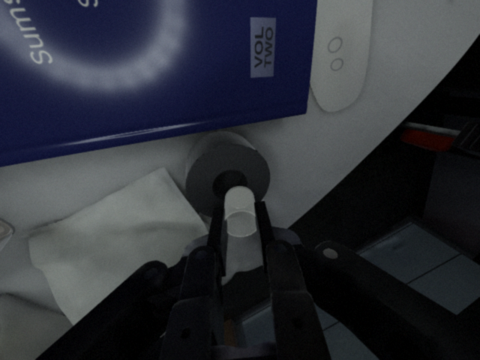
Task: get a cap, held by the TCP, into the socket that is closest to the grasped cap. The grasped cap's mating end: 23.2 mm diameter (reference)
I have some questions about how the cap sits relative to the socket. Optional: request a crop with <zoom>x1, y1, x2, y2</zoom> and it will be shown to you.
<zoom>160, 160, 260, 260</zoom>
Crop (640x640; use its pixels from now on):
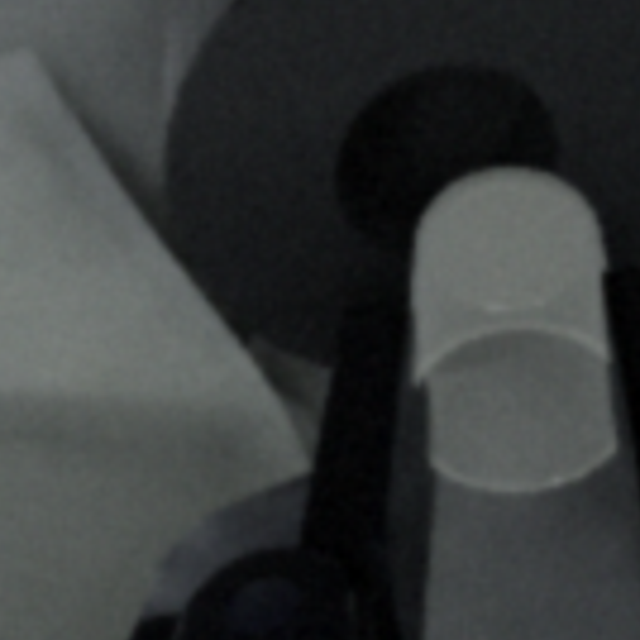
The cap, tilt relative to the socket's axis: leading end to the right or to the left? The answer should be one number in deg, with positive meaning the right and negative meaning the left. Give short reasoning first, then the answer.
Leading end at [508, 241]
20 mm back along its center line: [514, 351]
If it were straight, that would be at [554, 345]
The difference has a component of 39.2 px to the left
At about 9.26 px/mm, that's 39.2 / 9.26 = 4.2 mm
Its back end leans asin(4.2 / 20) = 12° that way, so its leading end points to the right
Answer: 12
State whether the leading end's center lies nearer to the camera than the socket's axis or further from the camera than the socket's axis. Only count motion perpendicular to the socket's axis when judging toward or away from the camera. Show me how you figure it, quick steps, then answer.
Leading end at [508, 241], socket at [450, 167]
Gap along the axis ≈ 5.4 mm
Pushed straight in, it lands at [497, 217]
Its miss has a component of 64.8 px further from the camera
Scale that way ≈ 6.58 px/mm
Offset = 64.8 / 6.58 = 9.8 mm
Answer: Further
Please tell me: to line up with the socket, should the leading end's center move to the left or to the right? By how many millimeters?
2.9 mm left
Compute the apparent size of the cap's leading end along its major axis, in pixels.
184
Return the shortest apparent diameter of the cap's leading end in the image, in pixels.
148
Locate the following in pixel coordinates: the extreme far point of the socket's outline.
[486, 250]
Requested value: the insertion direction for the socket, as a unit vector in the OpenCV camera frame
[-0.25, -0.48, 0.84]
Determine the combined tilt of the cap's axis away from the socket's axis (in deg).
13
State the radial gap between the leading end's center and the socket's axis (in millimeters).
10.3
